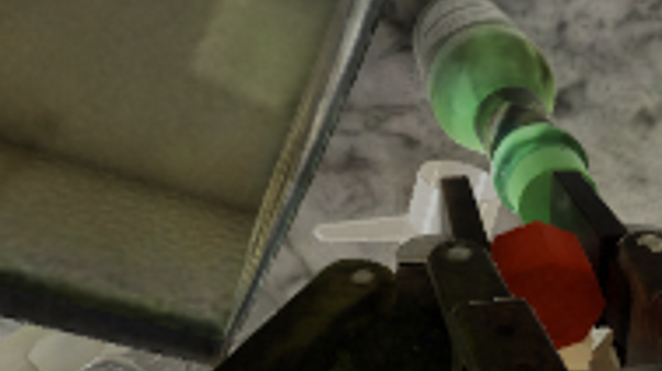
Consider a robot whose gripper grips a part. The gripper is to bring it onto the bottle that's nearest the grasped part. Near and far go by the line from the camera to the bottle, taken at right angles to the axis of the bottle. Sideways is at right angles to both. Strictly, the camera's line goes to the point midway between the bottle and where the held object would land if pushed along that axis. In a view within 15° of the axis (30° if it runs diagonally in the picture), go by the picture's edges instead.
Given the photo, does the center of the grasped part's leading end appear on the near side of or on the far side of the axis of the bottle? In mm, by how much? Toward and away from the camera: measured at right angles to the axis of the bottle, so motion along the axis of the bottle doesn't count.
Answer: 9.4 mm to the near side

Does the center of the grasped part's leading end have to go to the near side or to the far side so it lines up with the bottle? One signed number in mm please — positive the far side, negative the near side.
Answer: 9.4

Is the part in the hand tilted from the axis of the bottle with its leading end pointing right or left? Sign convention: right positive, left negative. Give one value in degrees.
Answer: 2
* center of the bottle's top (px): (558, 203)
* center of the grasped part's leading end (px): (533, 269)
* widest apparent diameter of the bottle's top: 82 px
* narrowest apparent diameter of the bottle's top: 70 px
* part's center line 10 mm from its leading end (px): (544, 299)
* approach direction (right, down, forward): [-0.08, -0.37, 0.93]
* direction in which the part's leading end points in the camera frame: [-0.05, -0.39, 0.92]
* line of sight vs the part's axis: 38°
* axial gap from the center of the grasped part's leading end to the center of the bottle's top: 32.6 mm
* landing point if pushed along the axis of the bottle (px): (501, 197)
